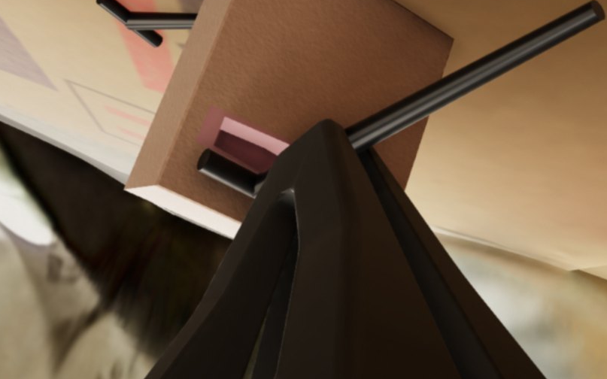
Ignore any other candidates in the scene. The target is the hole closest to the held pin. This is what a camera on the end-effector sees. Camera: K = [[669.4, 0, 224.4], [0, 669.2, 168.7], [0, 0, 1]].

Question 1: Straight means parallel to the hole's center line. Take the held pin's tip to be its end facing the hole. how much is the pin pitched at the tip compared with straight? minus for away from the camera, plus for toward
+13°

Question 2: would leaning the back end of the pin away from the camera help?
no

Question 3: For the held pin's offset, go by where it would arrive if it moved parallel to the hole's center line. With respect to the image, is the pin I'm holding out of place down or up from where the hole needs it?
down

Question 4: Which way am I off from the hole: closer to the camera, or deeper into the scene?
Closer to the camera.

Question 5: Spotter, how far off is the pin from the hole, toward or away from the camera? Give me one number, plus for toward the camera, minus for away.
+8 mm

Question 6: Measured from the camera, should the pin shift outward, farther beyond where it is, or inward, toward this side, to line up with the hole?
Outward

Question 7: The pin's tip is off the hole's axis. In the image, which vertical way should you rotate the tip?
Up

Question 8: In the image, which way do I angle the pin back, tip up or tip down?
Tip up
